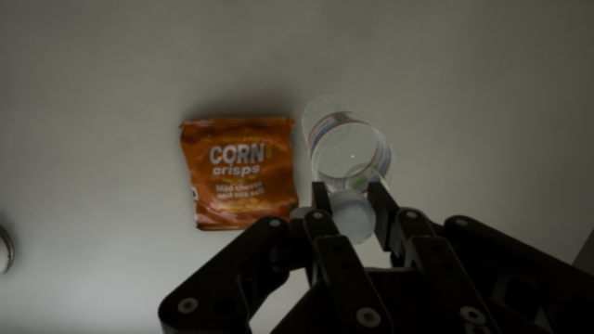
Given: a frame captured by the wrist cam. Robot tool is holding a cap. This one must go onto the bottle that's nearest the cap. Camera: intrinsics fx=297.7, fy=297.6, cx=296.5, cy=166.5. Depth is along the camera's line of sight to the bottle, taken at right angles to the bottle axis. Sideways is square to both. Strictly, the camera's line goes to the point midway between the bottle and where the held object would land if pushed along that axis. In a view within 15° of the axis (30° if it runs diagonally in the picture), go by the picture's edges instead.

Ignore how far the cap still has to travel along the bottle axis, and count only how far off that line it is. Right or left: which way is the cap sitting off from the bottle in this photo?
left
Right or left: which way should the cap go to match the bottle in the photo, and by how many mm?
Right, 18 mm
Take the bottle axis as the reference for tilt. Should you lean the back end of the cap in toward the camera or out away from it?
away
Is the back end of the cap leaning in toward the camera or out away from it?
toward
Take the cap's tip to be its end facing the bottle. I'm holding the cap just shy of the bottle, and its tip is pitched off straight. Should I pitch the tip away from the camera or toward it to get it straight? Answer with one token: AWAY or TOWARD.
TOWARD
